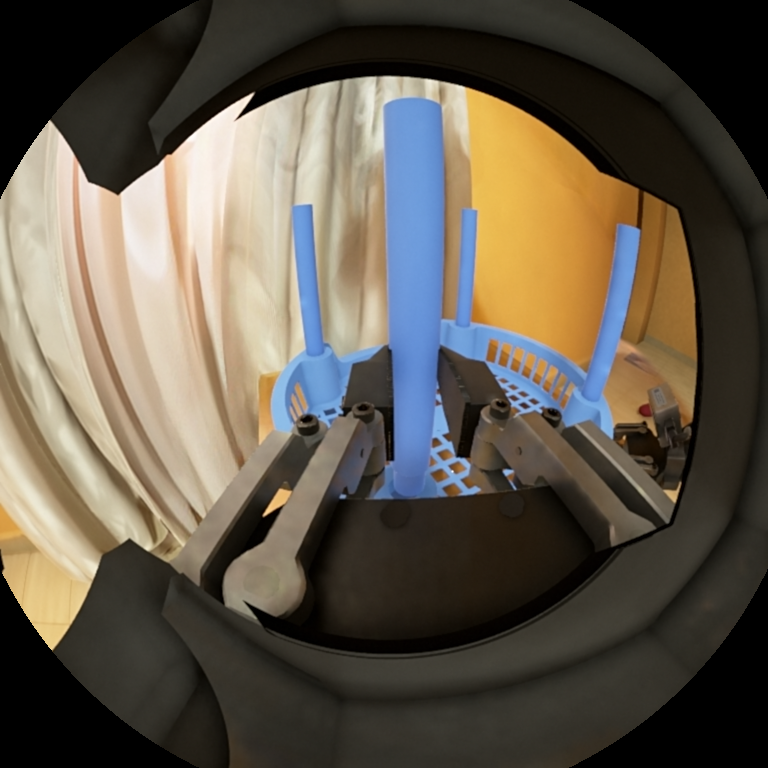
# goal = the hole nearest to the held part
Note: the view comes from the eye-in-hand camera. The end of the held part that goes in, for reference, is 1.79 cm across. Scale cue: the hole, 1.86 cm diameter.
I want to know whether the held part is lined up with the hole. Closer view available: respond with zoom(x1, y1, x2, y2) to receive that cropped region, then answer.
zoom(330, 400, 460, 530)
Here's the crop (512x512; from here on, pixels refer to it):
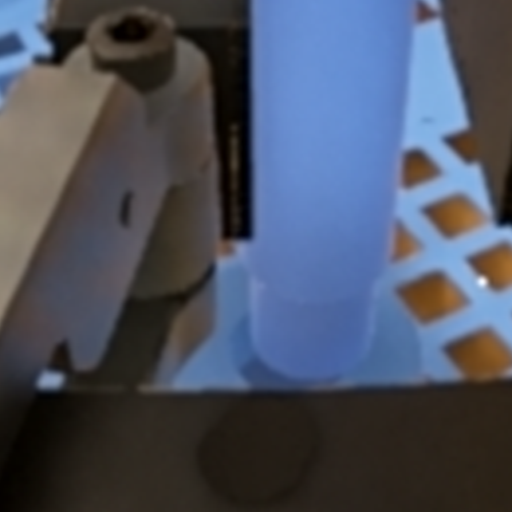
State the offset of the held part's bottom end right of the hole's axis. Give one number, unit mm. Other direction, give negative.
3
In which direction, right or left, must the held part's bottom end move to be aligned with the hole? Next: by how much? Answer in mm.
left, 3 mm
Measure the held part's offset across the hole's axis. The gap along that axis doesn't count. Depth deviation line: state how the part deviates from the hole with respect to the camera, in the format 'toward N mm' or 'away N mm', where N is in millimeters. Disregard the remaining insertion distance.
away 2 mm
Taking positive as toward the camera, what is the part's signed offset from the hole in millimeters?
-2 mm
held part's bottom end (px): (311, 337)
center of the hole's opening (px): (291, 347)
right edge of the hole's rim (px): (354, 349)
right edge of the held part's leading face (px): (371, 339)
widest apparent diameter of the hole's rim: 126 px
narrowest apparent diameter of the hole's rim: 96 px
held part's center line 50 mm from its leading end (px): (323, 76)
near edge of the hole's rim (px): (288, 396)
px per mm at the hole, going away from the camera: 5.1
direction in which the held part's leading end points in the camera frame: [0.03, 0.86, 0.51]
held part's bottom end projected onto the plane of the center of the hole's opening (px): (311, 338)
